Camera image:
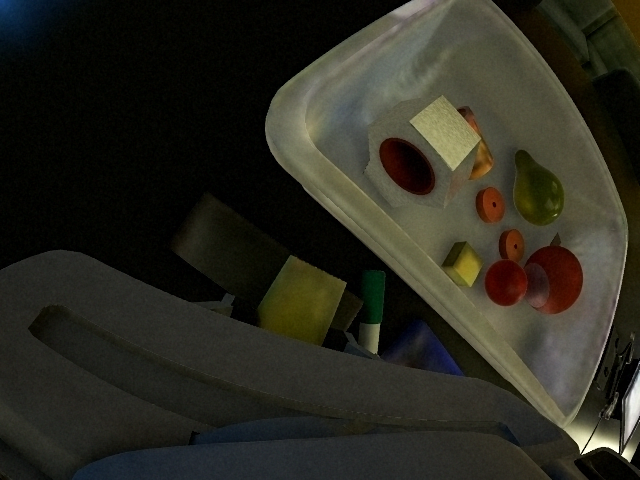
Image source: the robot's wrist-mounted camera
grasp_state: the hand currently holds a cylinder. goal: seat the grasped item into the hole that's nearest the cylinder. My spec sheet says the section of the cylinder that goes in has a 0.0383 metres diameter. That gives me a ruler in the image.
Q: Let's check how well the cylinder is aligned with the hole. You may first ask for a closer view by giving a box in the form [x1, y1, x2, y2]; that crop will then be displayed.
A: [130, 60, 510, 440]
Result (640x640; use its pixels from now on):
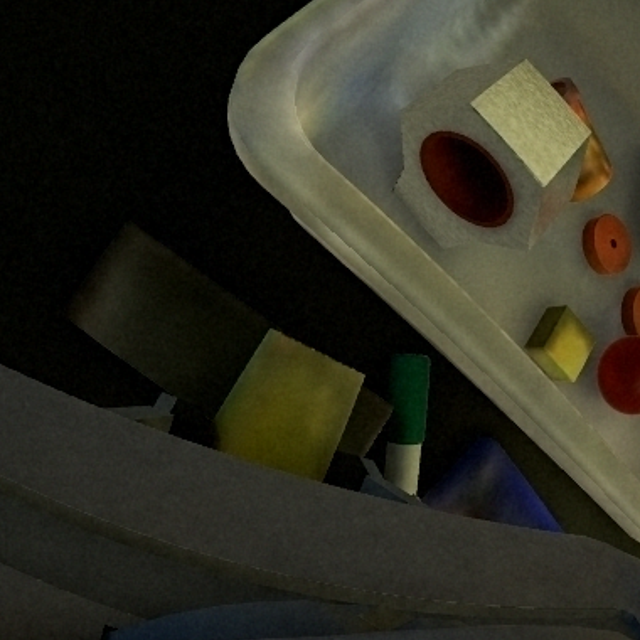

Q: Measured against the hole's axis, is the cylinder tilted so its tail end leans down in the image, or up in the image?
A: down

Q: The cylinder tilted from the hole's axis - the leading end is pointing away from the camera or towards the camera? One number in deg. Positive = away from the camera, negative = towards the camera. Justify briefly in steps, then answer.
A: If it were straight, the cylinder would be seen about 80° from end-on
It's seen about 91° from end-on
Its tail end leans 91 - 80 = 11° away from the camera, so its leading end points towards the camera
So: -11

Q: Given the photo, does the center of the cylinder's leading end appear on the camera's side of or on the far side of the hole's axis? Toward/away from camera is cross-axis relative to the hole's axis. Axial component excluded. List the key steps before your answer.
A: Leading end at (317, 351), hole at (464, 181)
Gap along the axis ≈ 86.5 mm
Pushed straight in, it lands at (486, 187)
Its miss has a component of 11.2 px towards the camera
Scale that way ≈ 1.57 px/mm
Offset = 11.2 / 1.57 = 7.1 mm
So: camera's side

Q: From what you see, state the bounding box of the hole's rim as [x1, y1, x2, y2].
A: [425, 137, 507, 222]

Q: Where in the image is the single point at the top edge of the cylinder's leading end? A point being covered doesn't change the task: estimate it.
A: (270, 327)

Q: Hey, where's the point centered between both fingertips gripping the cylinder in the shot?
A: (260, 447)

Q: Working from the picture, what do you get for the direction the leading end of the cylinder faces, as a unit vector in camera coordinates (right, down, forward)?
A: [0.45, -0.89, 0.08]

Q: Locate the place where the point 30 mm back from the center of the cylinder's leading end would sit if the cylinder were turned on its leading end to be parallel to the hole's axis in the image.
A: (245, 420)
